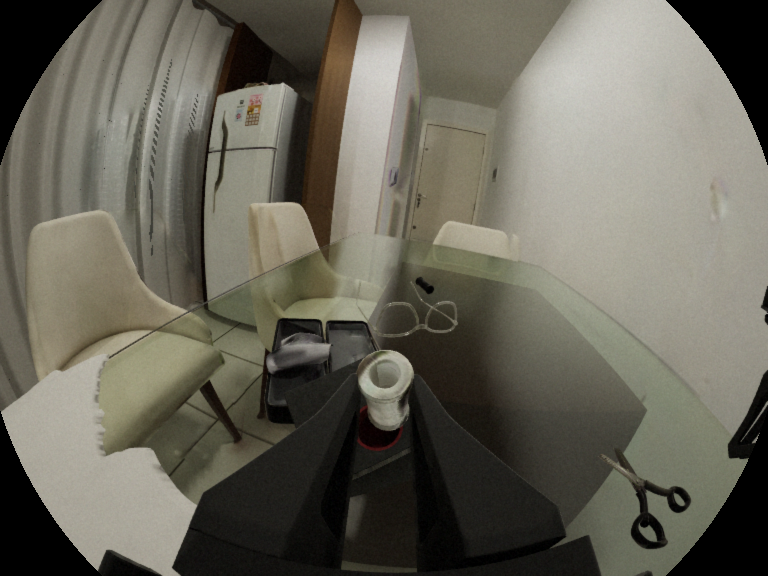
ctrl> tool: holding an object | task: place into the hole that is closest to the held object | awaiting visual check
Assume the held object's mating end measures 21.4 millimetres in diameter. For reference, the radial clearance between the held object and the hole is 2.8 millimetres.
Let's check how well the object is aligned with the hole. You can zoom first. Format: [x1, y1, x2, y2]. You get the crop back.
[340, 360, 470, 490]
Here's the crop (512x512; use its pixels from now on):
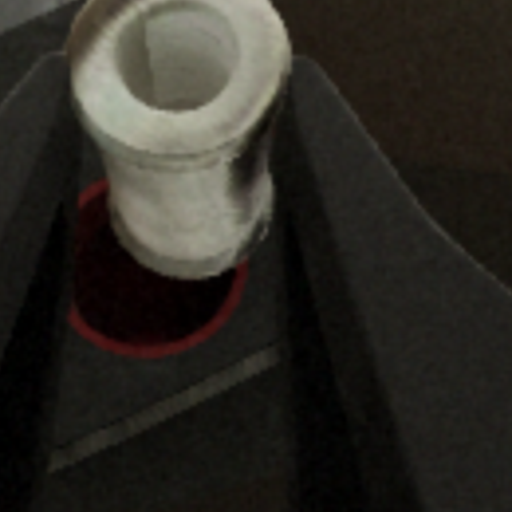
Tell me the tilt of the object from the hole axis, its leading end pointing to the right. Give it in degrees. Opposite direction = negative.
0
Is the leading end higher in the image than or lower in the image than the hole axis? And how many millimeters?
2.8 mm higher
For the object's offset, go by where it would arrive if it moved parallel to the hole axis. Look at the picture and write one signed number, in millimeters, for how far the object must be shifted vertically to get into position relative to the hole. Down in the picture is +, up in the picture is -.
+2.8 mm
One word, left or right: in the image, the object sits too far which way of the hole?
right
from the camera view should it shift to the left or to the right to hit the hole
to the left
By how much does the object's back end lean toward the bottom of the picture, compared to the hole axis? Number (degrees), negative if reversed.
-1
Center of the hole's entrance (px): (146, 261)
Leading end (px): (191, 203)
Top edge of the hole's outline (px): (147, 178)
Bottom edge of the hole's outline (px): (146, 346)
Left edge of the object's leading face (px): (110, 204)
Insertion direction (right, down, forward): [0.05, 0.65, 0.76]
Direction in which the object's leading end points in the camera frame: [0.05, 0.66, 0.75]
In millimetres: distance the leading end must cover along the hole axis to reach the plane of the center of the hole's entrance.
Can't tell exactly when looking along the axis: about 8 to 27 mm. A side view would settle it.
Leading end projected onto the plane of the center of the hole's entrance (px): (197, 243)
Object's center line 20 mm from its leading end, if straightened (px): (184, 159)
